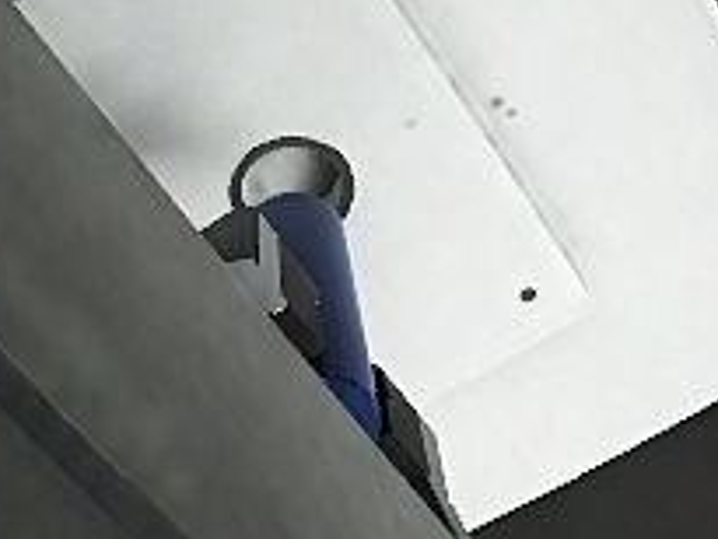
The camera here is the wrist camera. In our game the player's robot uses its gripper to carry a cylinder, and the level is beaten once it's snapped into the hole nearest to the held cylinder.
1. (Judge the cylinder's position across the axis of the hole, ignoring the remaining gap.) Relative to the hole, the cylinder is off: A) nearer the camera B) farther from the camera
A
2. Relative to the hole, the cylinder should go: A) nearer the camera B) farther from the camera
B
